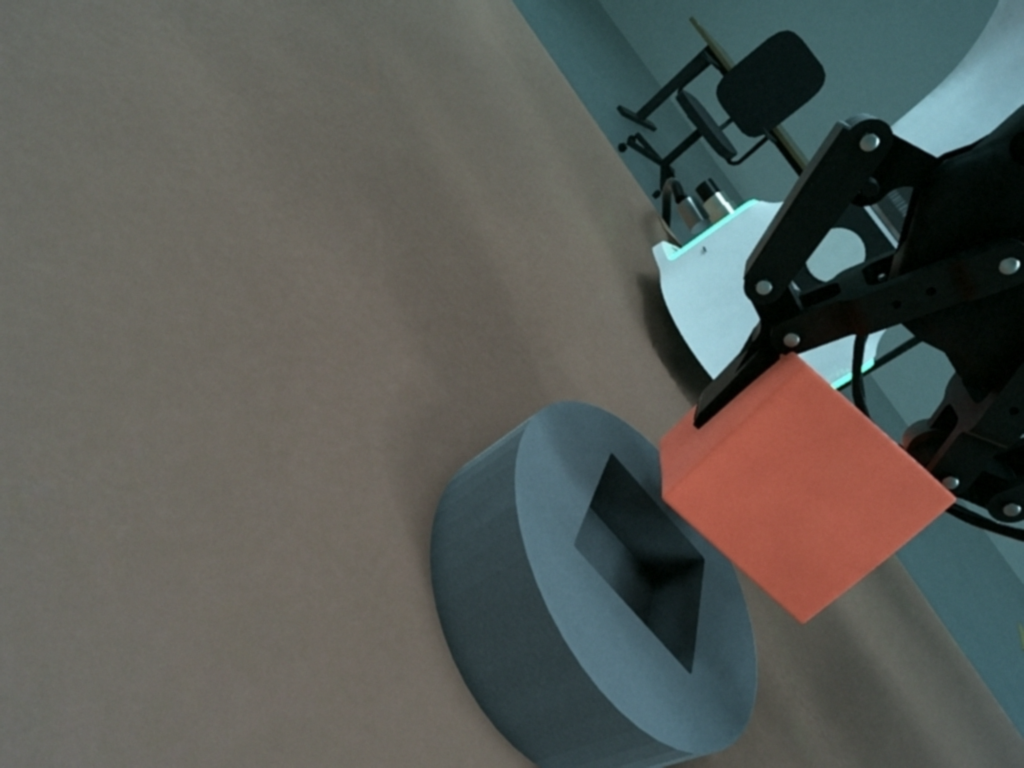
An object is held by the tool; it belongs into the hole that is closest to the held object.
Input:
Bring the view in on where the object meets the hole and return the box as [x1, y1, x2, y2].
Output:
[470, 218, 1020, 768]
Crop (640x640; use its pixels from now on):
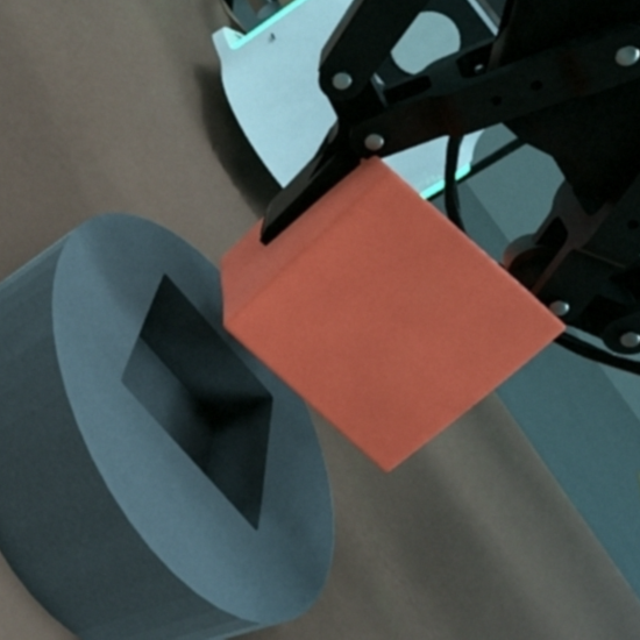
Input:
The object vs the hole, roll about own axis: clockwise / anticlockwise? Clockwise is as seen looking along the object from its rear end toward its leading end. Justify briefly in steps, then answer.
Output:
Across its leading end, its midline runs from [220, 288] to [366, 418]
Matched to the hole, that would run from [220, 290] to [365, 416]
So it's rolled about 3° clockwise
Answer: Clockwise
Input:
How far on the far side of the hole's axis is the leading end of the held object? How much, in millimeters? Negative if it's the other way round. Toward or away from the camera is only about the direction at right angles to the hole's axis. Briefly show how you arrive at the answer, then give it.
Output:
Leading end at [293, 353], hole at [206, 390]
Gap along the axis ≈ 28.0 mm
Pushed straight in, it lands at [222, 388]
Its miss has a component of 14.4 px further from the camera
Scale that way ≈ 1.49 px/mm
Offset = 14.4 / 1.49 = 9.7 mm
Answer: 9.7
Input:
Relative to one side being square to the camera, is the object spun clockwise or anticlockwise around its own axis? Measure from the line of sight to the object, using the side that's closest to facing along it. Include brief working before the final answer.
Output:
Across its leading end, its midline runs from [220, 288] to [366, 418]
Square to the camera, that would run from [224, 281] to [367, 432]
So it's rolled about 21° anticlockwise
Answer: Anticlockwise
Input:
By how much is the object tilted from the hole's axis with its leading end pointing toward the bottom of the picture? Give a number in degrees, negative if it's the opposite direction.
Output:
14
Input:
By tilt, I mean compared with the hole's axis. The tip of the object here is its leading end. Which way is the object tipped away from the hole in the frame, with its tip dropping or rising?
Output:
dropping
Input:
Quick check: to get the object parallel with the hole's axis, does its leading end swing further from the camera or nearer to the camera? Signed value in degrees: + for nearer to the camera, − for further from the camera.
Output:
-9
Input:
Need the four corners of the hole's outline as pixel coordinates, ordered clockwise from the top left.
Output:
[164, 271], [275, 397], [257, 532], [119, 380]
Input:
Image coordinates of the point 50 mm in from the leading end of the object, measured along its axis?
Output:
[418, 242]
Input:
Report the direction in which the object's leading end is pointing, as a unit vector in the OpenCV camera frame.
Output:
[-0.64, 0.71, 0.30]
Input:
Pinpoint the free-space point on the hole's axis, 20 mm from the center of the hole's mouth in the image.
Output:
[257, 364]
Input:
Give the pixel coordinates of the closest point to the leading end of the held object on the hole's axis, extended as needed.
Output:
[278, 354]
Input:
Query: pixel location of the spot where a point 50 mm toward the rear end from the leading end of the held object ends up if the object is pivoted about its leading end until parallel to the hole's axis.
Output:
[444, 278]
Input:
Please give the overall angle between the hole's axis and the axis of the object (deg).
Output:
17°
